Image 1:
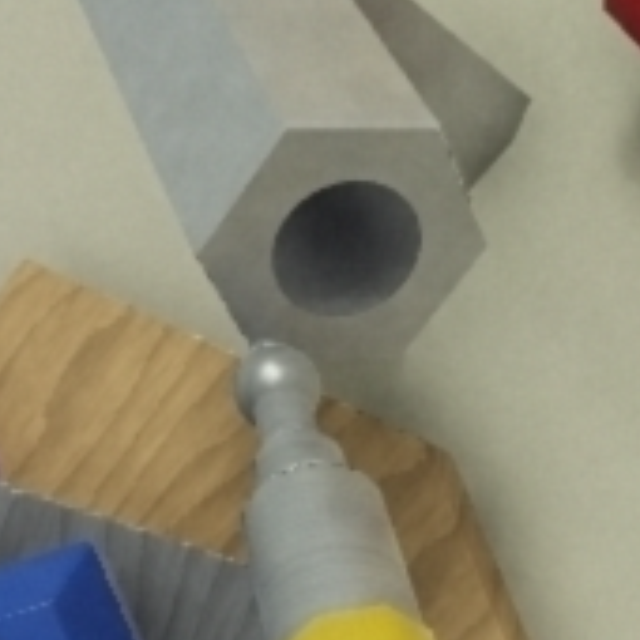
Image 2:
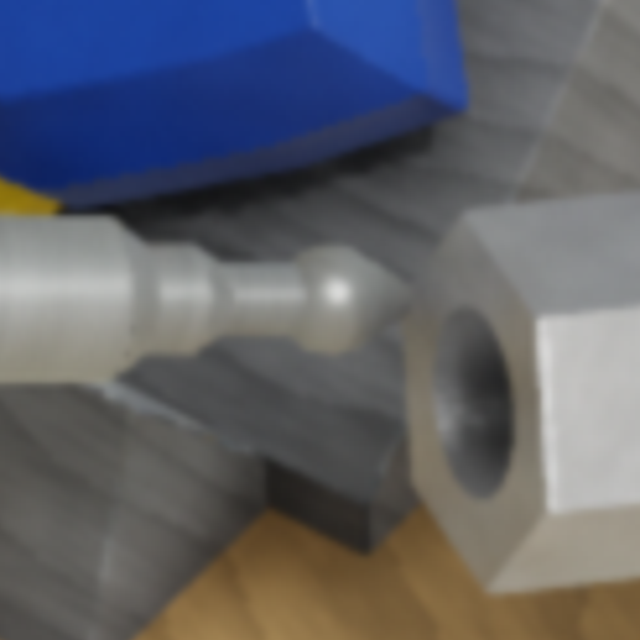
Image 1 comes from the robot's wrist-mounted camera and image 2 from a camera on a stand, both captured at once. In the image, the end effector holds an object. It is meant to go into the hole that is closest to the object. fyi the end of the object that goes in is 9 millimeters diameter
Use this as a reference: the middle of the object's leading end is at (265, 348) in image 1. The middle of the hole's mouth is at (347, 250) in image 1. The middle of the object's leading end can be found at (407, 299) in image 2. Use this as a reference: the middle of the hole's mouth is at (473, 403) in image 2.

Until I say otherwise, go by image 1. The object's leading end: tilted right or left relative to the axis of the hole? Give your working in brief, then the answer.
Leading end at (265, 348)
10 mm back along its center line: (291, 440)
If it were straight, that would be at (306, 434)
The difference has a component of 15.9 px left
At about 15.4 px/mm, that's 15.9 / 15.4 = 1.0 mm
Its back end leans asin(1.0 / 10) = 6° that way, so its leading end points right
=> Right
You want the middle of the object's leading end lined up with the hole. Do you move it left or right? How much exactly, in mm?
Right, 8.0 mm
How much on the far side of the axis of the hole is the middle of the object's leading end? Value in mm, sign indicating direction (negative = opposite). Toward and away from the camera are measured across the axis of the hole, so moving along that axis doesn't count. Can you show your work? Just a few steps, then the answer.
Image 1: leading end at (265, 348), hole at (347, 250)
Image 2: leading end at (407, 299), hole at (473, 403)
Let g be the gap along the axis, d the offset away from image 1's camera, and s the offset to the right in image 1
s ≈ -8.0 mm
In image 1 it looks 2.9 mm out along the axis: 0.59 g + 0.81 d + 0.05 s = 2.9
In image 2 it looks 3.0 mm out along the axis: 0.91 g + 0.38 d - 0.15 s = 3.0
Solving: g = 0.4 mm, d = 3.8 mm
=> 3.8
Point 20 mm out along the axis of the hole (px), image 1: (447, 427)
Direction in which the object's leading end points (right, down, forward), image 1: [-0.28, -0.71, 0.65]
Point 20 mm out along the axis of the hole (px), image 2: (134, 440)
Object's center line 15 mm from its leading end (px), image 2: (151, 298)
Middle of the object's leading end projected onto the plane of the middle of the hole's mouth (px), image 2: (412, 299)
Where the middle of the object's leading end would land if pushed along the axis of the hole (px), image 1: (264, 345)
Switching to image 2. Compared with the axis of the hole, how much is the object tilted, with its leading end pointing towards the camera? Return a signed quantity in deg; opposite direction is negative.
1
